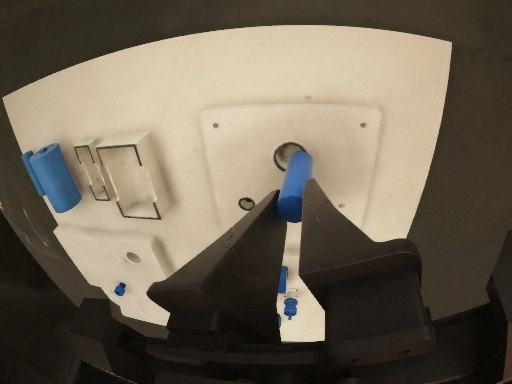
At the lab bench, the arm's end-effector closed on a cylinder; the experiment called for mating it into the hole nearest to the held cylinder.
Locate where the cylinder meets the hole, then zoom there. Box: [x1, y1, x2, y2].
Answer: [250, 130, 370, 250]
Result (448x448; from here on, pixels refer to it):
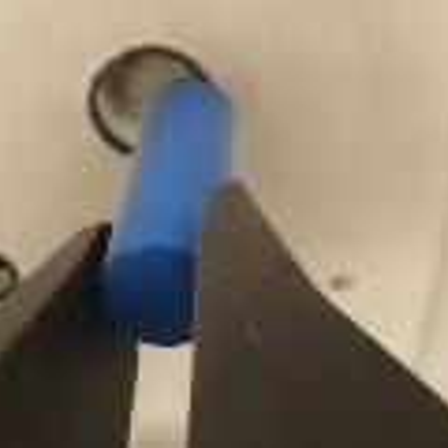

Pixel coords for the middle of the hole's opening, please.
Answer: (152,103)

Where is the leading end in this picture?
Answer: (190,121)

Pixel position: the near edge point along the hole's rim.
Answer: (151,53)

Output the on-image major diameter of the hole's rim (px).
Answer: 109 px

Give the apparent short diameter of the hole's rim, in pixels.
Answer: 96 px

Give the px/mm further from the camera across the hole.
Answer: 5.2

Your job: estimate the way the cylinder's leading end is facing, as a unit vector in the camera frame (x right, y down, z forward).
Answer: [0.21, -0.53, 0.82]

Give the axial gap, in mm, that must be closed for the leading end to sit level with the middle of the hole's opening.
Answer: 5.6 mm

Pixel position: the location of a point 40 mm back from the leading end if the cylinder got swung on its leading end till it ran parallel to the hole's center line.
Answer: (194,268)

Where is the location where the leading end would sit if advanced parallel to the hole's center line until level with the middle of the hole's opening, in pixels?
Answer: (189,105)

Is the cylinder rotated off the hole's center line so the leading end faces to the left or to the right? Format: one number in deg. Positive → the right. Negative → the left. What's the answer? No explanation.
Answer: 5

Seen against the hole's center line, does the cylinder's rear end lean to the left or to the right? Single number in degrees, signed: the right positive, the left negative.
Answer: -5

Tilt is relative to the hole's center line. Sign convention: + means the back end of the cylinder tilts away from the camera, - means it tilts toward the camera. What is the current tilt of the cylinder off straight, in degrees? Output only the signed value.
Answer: -3

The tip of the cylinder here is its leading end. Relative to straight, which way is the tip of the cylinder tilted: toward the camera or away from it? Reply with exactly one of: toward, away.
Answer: away

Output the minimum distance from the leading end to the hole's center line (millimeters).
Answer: 6.3 mm
